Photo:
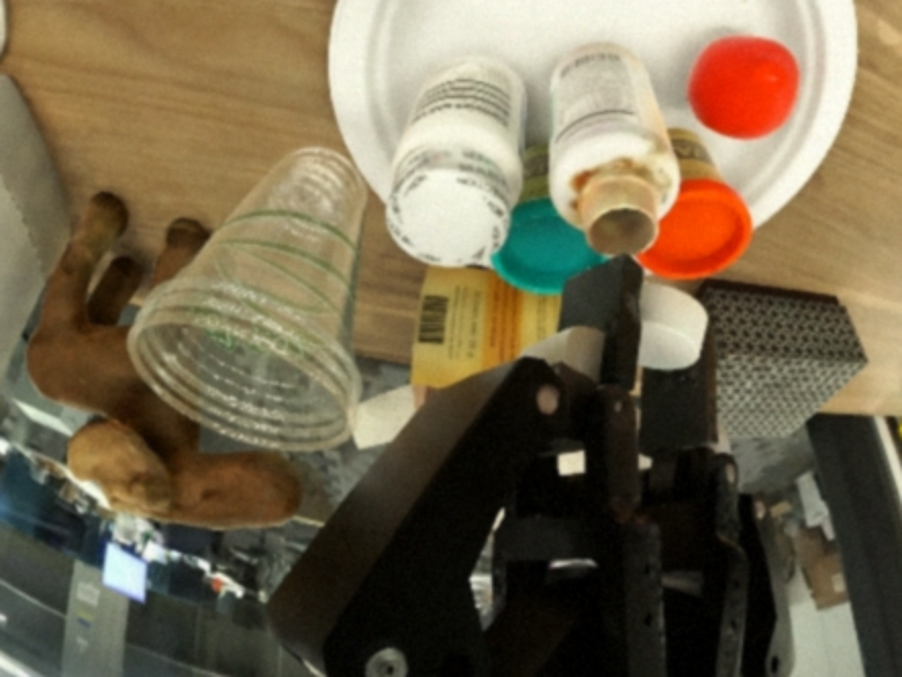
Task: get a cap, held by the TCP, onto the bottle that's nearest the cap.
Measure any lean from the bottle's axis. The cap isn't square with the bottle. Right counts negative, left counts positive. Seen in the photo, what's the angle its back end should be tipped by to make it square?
-20°
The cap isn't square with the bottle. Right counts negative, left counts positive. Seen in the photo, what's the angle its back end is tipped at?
20°
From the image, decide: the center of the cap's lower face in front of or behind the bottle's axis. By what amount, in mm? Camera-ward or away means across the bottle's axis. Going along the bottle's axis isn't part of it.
behind, 6.9 mm
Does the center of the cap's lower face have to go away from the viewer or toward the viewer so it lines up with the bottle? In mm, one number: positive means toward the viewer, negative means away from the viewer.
6.9
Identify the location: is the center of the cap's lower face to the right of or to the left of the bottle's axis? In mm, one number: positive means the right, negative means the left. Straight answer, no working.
6.3
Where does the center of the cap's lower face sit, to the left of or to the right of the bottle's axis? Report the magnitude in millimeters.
right, 6.3 mm
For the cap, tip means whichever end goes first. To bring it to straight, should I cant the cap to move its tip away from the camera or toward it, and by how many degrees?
Tip away from the camera, 6°
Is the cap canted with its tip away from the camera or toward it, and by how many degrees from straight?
Tip toward the camera, 6°
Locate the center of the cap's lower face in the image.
(657, 310)
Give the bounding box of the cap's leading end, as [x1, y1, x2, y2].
[608, 281, 707, 335]
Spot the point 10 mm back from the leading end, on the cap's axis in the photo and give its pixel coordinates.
(649, 343)
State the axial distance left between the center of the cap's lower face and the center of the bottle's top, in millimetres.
24.2 mm
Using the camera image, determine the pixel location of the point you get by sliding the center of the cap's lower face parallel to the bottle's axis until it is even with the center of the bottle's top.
(646, 246)
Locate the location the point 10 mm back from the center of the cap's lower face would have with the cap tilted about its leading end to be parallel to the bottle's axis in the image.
(662, 341)
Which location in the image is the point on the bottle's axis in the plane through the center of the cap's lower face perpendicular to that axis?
(631, 298)
